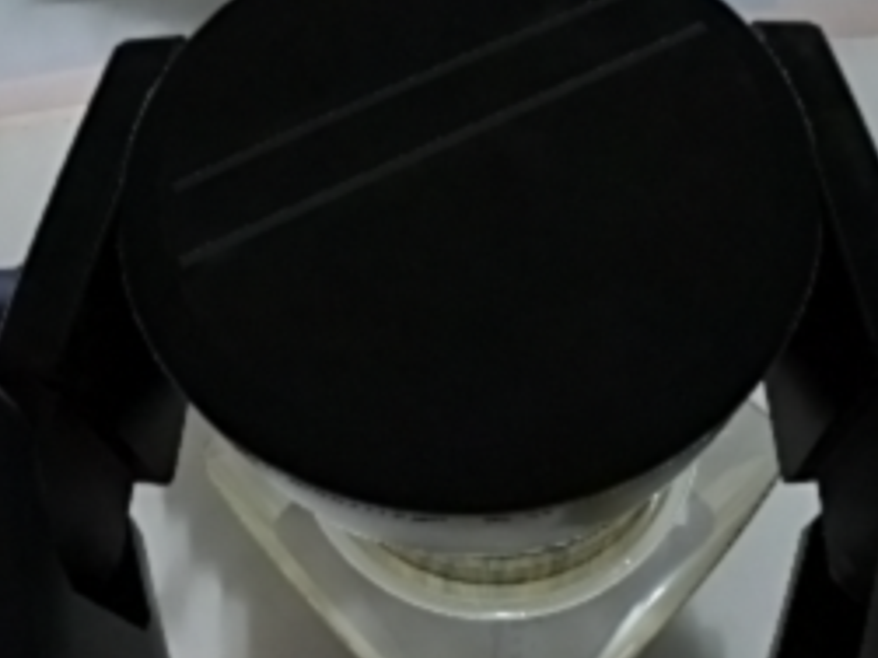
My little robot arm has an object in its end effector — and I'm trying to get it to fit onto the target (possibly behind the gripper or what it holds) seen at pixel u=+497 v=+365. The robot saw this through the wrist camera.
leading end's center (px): [472, 260]
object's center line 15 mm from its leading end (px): [467, 168]
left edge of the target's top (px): [292, 367]
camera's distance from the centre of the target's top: 9.8 cm
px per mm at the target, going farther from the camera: 7.7
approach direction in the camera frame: [0.10, 0.60, 0.79]
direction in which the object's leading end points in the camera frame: [0.10, 0.55, 0.83]
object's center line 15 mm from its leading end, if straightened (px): [467, 159]
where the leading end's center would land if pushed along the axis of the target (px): [477, 365]
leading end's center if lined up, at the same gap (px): [497, 260]
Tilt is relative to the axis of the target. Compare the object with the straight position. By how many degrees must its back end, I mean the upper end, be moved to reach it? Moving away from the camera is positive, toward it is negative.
+3°
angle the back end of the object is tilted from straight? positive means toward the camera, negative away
+3°
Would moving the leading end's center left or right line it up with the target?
right
